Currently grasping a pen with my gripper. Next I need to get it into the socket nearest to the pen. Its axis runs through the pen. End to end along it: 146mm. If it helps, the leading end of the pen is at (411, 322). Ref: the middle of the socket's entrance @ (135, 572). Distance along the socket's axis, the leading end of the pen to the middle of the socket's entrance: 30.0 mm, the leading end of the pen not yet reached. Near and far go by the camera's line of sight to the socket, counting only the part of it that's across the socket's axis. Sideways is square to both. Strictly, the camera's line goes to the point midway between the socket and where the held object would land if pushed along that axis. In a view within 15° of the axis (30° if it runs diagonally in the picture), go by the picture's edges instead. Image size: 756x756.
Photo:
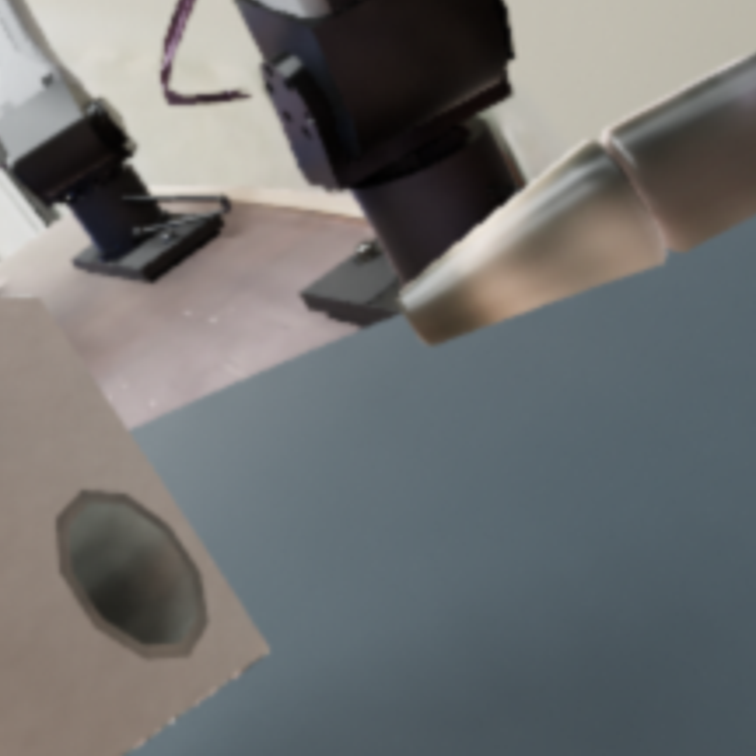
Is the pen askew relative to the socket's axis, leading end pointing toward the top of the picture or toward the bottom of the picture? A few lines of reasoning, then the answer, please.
Leading end at (411, 322)
20 mm back along its center line: (662, 180)
If it were straight, that would be at (651, 156)
The difference has a component of 25.8 px toward the bottom of the picture
At about 15.71 px/mm, that's 25.8 / 15.71 = 1.6 mm
Its rear end leans asin(1.6 / 20) = 5° that way, so its leading end points toward the top of the picture
Answer: up
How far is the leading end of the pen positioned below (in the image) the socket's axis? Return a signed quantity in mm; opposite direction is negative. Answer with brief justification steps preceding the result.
Leading end at (411, 322), socket at (135, 572)
Gap along the axis ≈ 30.0 mm
Pushed straight in, it lands at (128, 537)
Its miss has a component of 31.3 px toward the top of the picture
Scale that way ≈ 12.1 px/mm
Offset = 31.3 / 12.1 = 2.6 mm
Answer: -2.6
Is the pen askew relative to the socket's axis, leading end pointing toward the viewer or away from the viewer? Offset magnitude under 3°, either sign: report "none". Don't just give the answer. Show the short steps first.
If it were straight, the pen would be seen about 74° from end-on
It's seen about 84° from end-on
Its rear end leans 84 - 74 = 10° away from the viewer, so its leading end points toward the viewer
Answer: toward
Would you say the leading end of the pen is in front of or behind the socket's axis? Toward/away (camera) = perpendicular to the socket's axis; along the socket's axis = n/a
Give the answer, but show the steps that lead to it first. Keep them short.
Leading end at (411, 322), socket at (135, 572)
Gap along the axis ≈ 30.0 mm
Pushed straight in, it lands at (128, 537)
Its miss has a component of 15.9 px away from the viewer
Scale that way ≈ 7.25 px/mm
Offset = 15.9 / 7.25 = 2.2 mm
Answer: behind
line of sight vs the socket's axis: 53°
